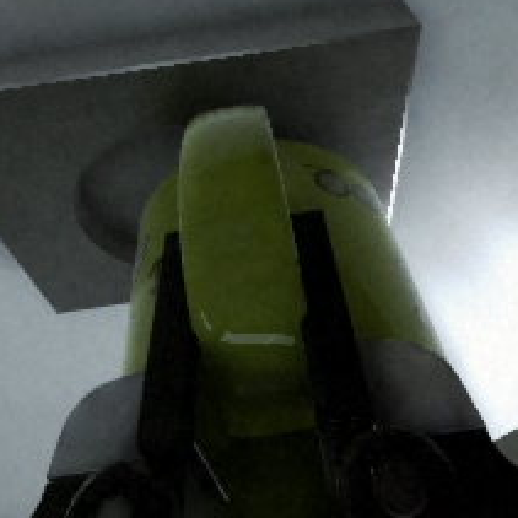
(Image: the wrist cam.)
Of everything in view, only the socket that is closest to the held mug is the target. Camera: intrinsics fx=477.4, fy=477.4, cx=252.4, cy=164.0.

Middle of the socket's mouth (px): (185, 209)
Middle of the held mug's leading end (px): (261, 234)
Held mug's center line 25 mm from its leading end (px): (269, 294)
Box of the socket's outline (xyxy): [72, 125, 292, 272]
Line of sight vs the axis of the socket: 49°
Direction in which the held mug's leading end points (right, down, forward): [-0.09, -0.64, 0.76]
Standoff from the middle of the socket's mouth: 24.4 mm
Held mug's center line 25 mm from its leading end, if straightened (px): (271, 297)
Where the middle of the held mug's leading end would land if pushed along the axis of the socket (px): (253, 184)
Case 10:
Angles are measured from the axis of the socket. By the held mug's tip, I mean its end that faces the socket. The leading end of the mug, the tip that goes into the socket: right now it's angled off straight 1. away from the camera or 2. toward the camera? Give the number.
1
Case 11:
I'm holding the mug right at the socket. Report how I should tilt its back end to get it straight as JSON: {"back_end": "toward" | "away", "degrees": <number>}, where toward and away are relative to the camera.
{"back_end": "away", "degrees": 3}
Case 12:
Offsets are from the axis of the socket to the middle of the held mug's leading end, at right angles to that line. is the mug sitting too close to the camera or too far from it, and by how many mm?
too close to the camera, 11.3 mm
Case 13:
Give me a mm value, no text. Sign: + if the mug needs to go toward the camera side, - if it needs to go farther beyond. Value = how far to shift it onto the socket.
-11.3
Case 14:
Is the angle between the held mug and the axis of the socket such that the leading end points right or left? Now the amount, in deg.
1° right
